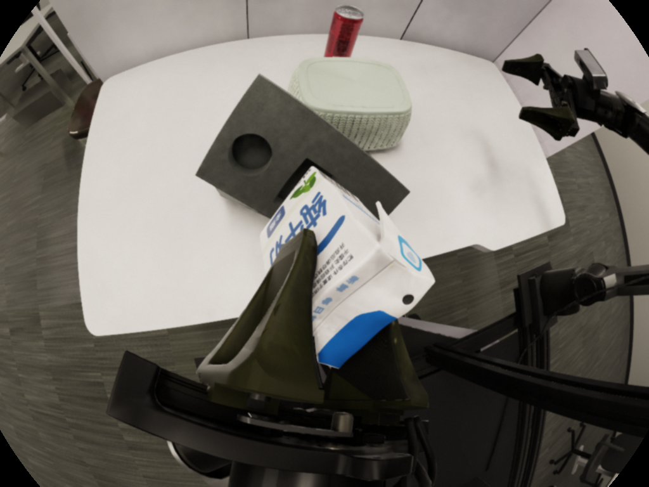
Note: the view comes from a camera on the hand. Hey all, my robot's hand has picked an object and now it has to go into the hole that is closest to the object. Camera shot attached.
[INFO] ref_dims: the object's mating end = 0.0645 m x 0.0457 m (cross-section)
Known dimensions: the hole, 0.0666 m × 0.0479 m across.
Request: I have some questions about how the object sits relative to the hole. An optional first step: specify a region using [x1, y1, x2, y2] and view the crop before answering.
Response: [130, 10, 510, 390]
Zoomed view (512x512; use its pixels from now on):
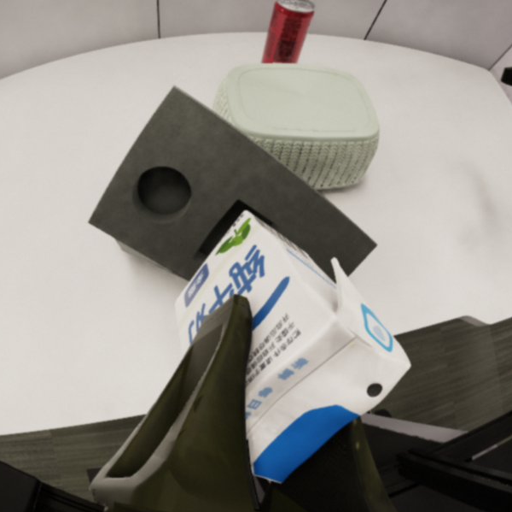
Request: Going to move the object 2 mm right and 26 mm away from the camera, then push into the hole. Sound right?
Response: Not yet. Swing the object's rear end 5 degrees left and 3 degrees away from the camera, pivoting on its leading end. Then make that move, and guide it straight in.
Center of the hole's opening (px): (236, 243)
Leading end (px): (239, 274)
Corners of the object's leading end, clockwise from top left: (244, 207), (303, 251), (235, 332), (176, 299)
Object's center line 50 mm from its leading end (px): (258, 321)
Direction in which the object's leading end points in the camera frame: [-0.22, -0.50, 0.84]
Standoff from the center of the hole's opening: 104 mm
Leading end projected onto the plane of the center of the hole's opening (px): (227, 215)
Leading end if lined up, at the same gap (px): (251, 311)
